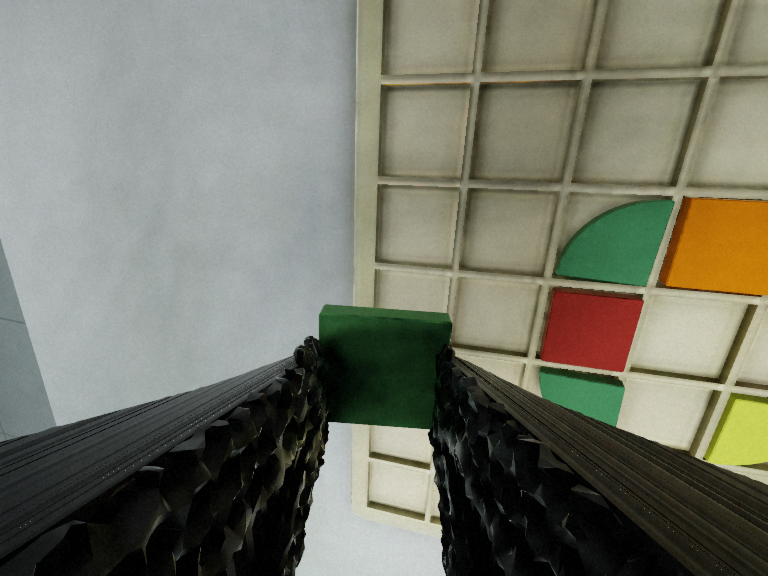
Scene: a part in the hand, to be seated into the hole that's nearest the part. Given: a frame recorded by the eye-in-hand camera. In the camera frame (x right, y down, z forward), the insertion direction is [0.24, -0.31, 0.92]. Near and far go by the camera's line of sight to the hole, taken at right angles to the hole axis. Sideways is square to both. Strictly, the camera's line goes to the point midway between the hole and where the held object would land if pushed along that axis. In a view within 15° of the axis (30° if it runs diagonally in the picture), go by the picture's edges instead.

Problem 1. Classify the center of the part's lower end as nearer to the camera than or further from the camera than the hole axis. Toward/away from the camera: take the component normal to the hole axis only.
nearer
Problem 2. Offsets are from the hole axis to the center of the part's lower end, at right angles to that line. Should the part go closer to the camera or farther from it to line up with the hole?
Farther
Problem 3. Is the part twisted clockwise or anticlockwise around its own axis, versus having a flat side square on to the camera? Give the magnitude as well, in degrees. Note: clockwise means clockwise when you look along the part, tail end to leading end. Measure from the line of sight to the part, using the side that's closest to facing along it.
0°
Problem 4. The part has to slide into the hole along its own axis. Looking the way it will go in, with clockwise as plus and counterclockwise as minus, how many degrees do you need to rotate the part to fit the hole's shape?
-2°
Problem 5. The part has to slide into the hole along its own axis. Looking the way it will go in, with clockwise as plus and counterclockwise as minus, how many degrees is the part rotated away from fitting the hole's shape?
+2°
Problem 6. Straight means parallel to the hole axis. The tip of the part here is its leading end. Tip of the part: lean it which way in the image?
Right
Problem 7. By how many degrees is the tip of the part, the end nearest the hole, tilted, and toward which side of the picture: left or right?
11° to the left
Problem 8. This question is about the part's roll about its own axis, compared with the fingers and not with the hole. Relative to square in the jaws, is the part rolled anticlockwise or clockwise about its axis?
clockwise
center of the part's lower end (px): [382, 362]
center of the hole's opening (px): [409, 307]
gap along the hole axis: 55 mm
